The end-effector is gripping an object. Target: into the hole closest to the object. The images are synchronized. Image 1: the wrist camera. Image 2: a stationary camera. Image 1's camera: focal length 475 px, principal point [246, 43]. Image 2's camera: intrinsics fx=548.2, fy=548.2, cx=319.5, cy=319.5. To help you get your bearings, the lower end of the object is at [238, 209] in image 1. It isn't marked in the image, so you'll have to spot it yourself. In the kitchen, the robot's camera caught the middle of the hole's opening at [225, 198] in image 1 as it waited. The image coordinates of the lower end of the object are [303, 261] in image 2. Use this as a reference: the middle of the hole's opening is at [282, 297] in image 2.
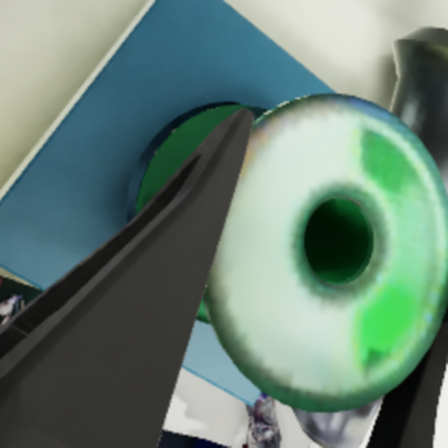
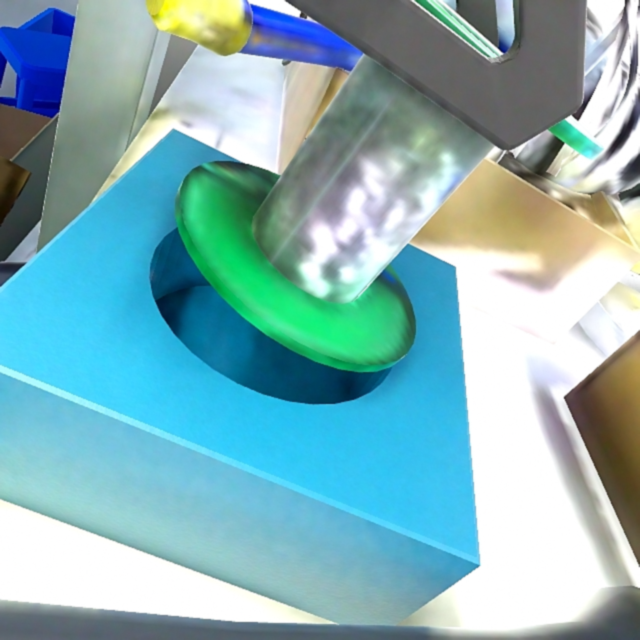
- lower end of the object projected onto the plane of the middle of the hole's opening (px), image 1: [226, 197]

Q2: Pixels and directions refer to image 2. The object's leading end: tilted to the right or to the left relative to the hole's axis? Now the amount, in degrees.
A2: 9.4 degrees left

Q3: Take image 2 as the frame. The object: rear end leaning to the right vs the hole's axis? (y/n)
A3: yes
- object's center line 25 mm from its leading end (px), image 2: [354, 196]
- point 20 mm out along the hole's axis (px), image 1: [240, 212]
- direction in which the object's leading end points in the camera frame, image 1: [-0.38, 0.20, 0.90]
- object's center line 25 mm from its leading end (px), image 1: [265, 217]
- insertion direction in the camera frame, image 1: [-0.33, 0.03, 0.94]
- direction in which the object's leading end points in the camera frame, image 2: [-0.56, 0.64, 0.52]

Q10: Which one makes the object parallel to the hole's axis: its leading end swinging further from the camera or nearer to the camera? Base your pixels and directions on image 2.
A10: further

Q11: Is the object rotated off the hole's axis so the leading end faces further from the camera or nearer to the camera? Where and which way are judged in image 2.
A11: nearer
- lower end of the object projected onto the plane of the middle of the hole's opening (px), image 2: [283, 299]
